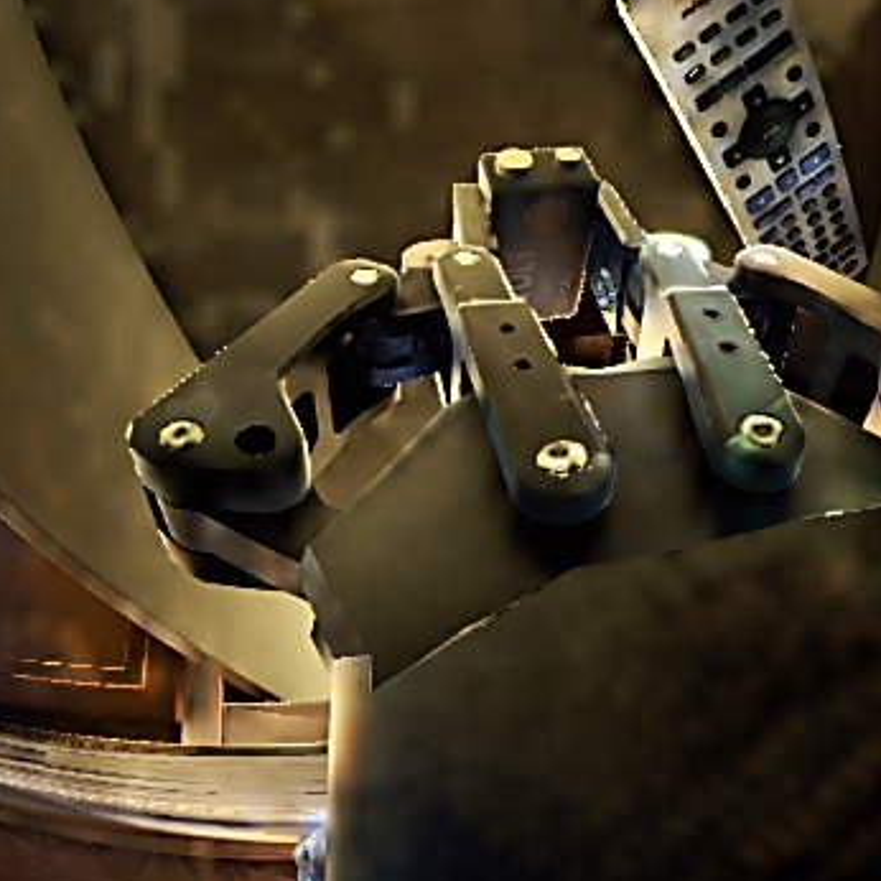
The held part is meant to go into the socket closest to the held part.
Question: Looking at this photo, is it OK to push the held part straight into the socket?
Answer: Not yet. Swing the held part's tail end 3° away from the viewer, pivoting on its leading end. Shift the held part 18.8 mm to the right and 0.7 mm toward the viewer. Then guide it straight in.
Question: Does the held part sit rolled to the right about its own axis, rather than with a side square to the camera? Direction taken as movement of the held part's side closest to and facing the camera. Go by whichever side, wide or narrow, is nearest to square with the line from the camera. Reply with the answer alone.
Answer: Yes
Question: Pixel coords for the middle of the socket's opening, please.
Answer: x=579, y=361
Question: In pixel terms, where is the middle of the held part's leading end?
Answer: x=523, y=301
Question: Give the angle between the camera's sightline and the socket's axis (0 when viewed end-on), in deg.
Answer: 43°
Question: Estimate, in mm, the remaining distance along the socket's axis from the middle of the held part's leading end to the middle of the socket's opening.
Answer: 18.6 mm
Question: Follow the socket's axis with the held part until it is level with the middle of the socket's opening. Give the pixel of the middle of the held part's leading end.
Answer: x=516, y=347
